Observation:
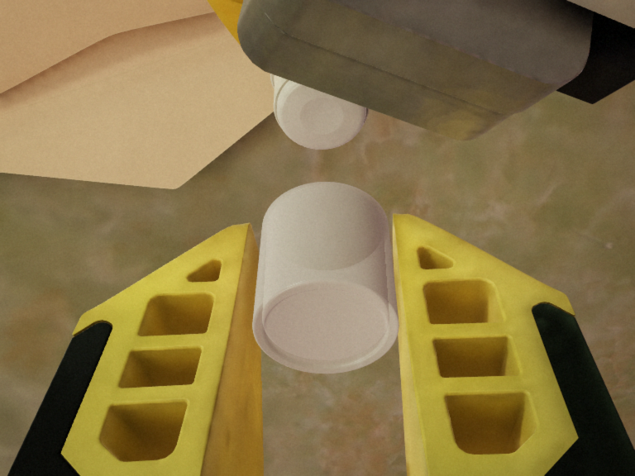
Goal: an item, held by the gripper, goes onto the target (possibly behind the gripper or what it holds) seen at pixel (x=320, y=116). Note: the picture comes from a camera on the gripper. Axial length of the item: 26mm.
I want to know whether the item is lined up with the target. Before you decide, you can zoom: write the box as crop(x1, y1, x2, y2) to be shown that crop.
crop(180, 20, 540, 380)
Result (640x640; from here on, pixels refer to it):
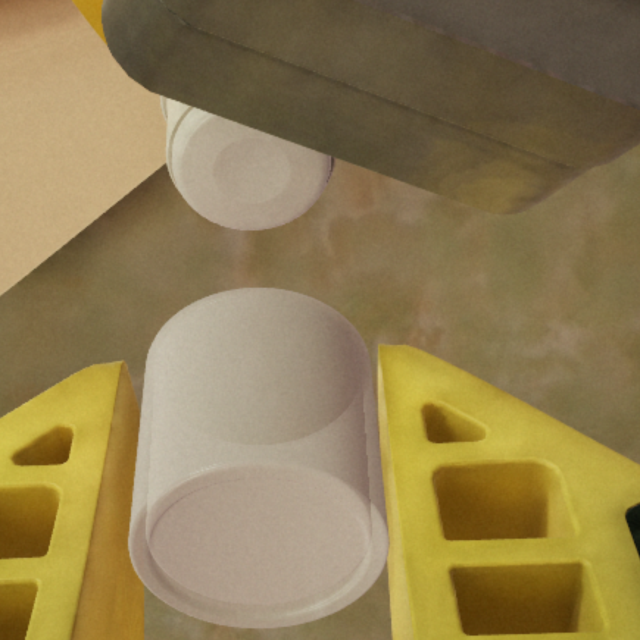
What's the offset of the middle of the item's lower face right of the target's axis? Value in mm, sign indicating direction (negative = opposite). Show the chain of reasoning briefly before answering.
Leading end at (258, 372), target at (250, 172)
Gap along the axis ≈ 33.1 mm
Pushed straight on, it lands at (259, 202)
Its miss has a component of 9.4 px right
Scale that way ≈ 7.68 px/mm
Offset = 9.4 / 7.68 = 1.2 mm
Final answer: 1.2
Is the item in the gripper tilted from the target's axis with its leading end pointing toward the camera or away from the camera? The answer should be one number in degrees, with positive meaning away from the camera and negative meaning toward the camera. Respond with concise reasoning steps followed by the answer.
Leading end at (258, 372)
20 mm back along its center line: (258, 506)
If it were straight, that would be at (257, 504)
The difference has a component of 1.8 px away from the camera
At about 6.55 px/mm, that's 1.8 / 6.55 = 0.3 mm
Its tail end leans asin(0.3 / 20) = 1° that way, so its leading end points toward the camera
Final answer: -1
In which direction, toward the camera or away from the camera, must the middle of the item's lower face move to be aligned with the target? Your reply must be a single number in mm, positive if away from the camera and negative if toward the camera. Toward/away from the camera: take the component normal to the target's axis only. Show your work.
Leading end at (258, 372), target at (250, 172)
Gap along the axis ≈ 33.1 mm
Pushed straight on, it lands at (259, 202)
Its miss has a component of 30.3 px away from the camera
Scale that way ≈ 6.4 px/mm
Offset = 30.3 / 6.4 = 4.7 mm
Final answer: -4.7
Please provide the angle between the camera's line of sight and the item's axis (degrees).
43
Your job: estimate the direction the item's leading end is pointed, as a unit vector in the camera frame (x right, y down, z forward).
[0.01, -0.69, 0.72]
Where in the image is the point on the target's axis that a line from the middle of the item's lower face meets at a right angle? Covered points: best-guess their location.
(247, 340)
